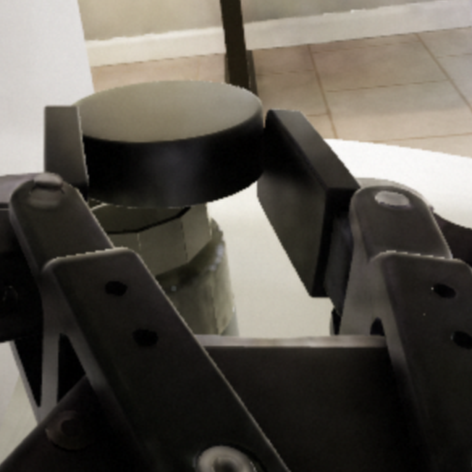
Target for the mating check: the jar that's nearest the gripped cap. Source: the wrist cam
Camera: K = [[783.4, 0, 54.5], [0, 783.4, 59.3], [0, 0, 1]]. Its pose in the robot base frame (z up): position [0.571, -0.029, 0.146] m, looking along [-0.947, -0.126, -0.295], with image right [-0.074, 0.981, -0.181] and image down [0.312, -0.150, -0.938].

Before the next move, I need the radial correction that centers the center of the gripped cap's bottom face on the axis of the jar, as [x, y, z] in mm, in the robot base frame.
[-0.3, -10.3, 0.0]
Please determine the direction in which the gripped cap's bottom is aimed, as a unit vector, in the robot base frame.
[0.06, -0.06, -1.00]
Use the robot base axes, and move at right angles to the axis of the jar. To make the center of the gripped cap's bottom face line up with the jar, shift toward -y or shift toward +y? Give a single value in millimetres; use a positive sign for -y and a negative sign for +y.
10.3
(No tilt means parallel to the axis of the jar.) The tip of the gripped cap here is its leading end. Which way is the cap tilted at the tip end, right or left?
Left
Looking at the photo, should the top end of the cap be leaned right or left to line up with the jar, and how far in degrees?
Left, 3.5°
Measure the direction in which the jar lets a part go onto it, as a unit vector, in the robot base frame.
[0.00, 0.00, -1.00]
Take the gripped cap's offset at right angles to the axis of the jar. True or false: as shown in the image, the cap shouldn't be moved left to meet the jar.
False
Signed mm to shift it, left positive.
10.3 mm
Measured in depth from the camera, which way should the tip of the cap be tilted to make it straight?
Away from the camera
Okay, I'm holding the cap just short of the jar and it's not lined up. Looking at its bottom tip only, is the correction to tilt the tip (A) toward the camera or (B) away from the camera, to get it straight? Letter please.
B
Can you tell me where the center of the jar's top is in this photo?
[122, 191]
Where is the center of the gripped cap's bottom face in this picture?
[164, 167]
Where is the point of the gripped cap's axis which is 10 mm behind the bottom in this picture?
[160, 126]
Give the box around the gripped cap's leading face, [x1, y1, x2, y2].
[67, 133, 266, 210]
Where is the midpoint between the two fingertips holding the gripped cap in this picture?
[165, 147]
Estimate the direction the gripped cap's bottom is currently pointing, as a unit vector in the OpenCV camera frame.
[0.12, 0.96, 0.24]
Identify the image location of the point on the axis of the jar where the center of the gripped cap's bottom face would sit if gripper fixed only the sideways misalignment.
[119, 173]
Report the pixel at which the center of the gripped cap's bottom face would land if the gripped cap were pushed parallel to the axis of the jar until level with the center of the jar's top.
[167, 185]
